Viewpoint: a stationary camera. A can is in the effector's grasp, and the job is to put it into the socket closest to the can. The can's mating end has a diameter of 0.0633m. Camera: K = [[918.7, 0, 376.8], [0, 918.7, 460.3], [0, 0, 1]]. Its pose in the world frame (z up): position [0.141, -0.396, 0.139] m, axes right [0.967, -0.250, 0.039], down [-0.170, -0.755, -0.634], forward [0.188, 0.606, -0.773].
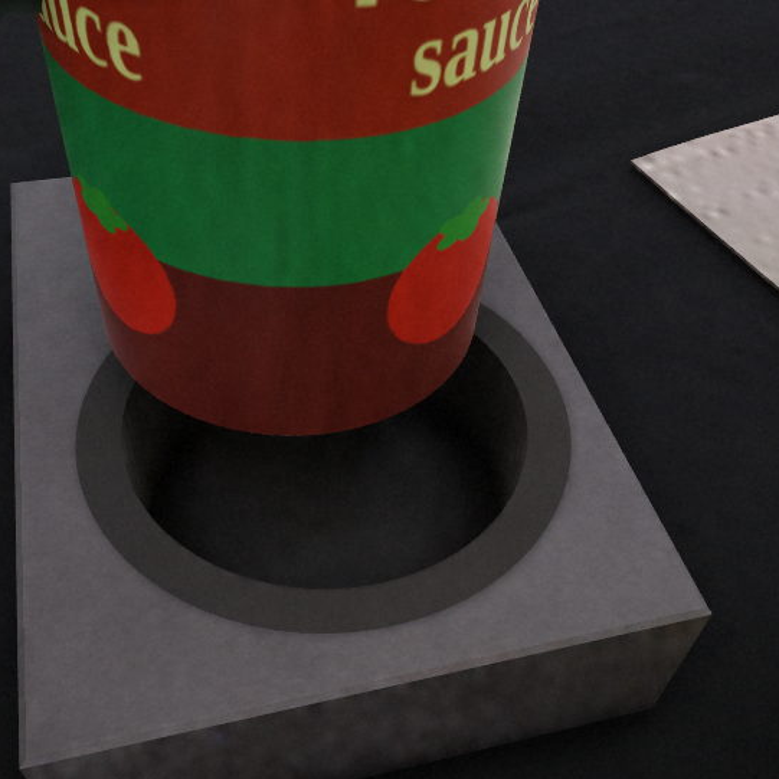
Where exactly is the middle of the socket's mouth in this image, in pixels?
(326, 415)

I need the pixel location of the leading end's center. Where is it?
(292, 299)

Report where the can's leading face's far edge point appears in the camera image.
(291, 191)

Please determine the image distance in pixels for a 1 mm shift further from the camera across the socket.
4.5

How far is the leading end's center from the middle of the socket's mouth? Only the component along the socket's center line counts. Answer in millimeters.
8 mm

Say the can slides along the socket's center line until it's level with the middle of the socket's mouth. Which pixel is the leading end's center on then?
(294, 334)

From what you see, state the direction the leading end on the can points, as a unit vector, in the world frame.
[-0.02, 0.00, -1.00]

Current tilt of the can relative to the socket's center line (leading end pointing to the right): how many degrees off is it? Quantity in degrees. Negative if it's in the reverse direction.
-1

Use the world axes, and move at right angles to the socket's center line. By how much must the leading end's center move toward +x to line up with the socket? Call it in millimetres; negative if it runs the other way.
+1

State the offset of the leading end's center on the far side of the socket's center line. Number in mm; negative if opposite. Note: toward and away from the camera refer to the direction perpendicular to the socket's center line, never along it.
+20

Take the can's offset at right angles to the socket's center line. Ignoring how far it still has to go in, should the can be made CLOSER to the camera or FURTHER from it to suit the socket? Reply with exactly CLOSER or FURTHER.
CLOSER

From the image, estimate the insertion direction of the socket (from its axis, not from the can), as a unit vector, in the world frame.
[0.00, 0.00, -1.00]

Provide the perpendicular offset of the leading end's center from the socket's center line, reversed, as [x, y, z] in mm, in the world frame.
[1.5, -20.4, 0.0]
